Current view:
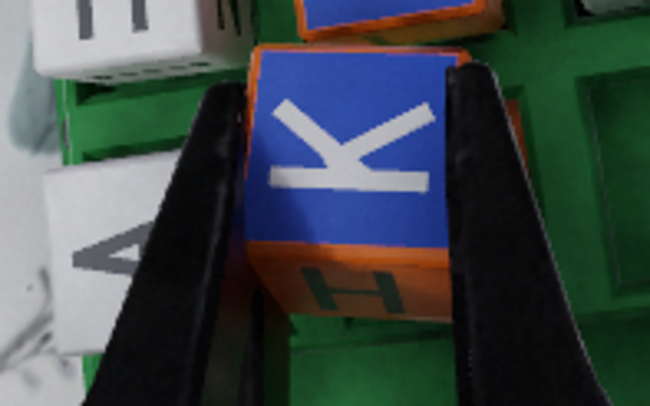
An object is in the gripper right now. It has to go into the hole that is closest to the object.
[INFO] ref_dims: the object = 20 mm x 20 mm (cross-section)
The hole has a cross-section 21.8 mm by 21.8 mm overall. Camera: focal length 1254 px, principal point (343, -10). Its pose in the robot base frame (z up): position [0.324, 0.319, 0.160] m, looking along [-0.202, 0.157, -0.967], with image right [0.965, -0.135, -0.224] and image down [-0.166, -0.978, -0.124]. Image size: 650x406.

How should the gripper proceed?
Tilt the object's tail end 5° to the left and 22° toward the bottom of the picture, pivoting on its leading end. Turn it 9° anticlockwise, as seen from its tail end. Shift the object 3.6 mm to the right. Then guide it straight in.
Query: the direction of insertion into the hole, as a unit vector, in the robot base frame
[0.00, 0.00, -1.00]
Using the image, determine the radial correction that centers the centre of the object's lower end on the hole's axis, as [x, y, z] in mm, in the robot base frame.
[3.7, 0.1, 0.0]
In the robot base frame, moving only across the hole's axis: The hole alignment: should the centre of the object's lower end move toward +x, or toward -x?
+x
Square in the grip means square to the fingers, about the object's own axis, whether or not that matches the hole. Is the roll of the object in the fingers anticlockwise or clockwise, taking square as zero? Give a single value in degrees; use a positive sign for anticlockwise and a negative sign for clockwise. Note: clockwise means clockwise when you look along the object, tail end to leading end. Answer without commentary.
-6
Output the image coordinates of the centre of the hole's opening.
(435, 207)
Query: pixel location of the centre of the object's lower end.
(374, 220)
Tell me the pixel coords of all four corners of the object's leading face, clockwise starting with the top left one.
(286, 124), (478, 130), (471, 326), (264, 315)
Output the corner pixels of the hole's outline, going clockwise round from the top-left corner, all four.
(320, 118), (523, 87), (557, 301), (348, 325)
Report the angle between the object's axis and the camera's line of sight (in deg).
20°
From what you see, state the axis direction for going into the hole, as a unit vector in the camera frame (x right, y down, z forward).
[0.22, 0.12, 0.97]
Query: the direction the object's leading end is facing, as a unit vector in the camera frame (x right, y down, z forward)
[0.12, 0.48, 0.87]
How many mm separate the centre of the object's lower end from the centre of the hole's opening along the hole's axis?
Can't tell exactly when looking along the axis: probably 5 to 20 mm. A look from the side would settle it.
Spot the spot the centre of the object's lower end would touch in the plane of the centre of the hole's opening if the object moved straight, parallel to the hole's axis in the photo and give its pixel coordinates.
(403, 212)
